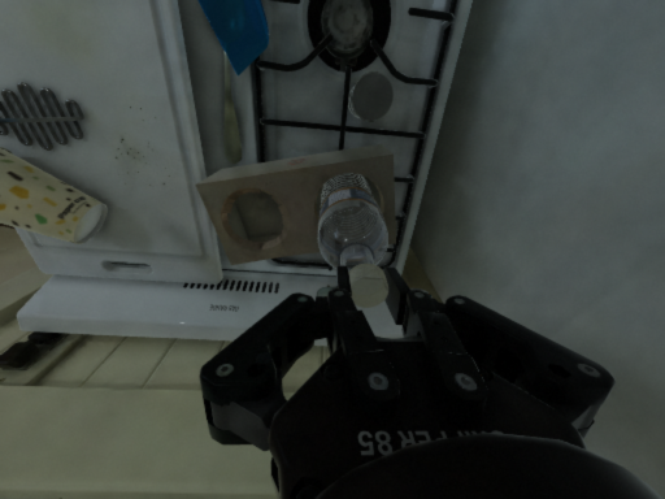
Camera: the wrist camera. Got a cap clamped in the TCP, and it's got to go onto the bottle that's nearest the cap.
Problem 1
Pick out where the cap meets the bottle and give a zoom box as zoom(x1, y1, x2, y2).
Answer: zoom(300, 230, 430, 360)
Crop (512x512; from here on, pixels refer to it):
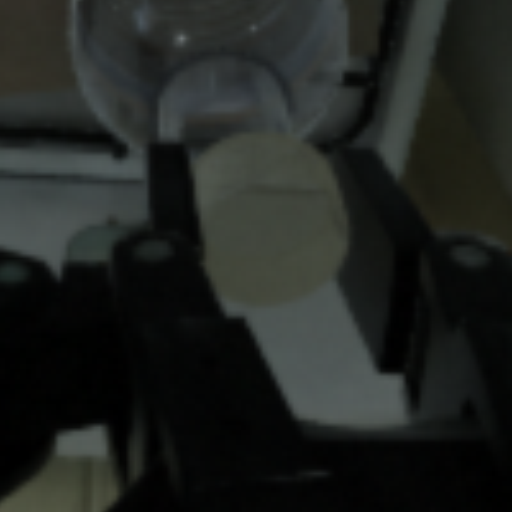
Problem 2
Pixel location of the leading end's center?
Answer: (257, 199)
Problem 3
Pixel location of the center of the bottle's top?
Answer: (226, 144)
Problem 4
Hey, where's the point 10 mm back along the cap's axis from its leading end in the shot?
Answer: (266, 234)
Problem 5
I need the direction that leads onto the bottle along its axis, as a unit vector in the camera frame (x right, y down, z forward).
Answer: [0.00, -0.49, 0.87]
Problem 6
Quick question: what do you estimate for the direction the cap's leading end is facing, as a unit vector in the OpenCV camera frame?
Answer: [-0.02, -0.46, 0.89]
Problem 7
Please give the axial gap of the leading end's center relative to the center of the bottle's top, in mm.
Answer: 13.8 mm
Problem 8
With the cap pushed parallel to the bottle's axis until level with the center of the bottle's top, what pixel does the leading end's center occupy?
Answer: (249, 154)
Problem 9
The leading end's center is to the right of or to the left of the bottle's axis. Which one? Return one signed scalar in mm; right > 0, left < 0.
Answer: 3.7
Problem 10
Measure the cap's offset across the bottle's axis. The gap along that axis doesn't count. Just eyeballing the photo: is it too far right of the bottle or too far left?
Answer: It's too far right.
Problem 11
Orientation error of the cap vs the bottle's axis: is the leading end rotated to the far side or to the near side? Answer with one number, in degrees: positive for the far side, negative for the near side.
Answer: 2
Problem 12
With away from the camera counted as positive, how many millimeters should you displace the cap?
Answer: -3.0 mm
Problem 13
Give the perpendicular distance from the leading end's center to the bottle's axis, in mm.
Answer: 4.8 mm
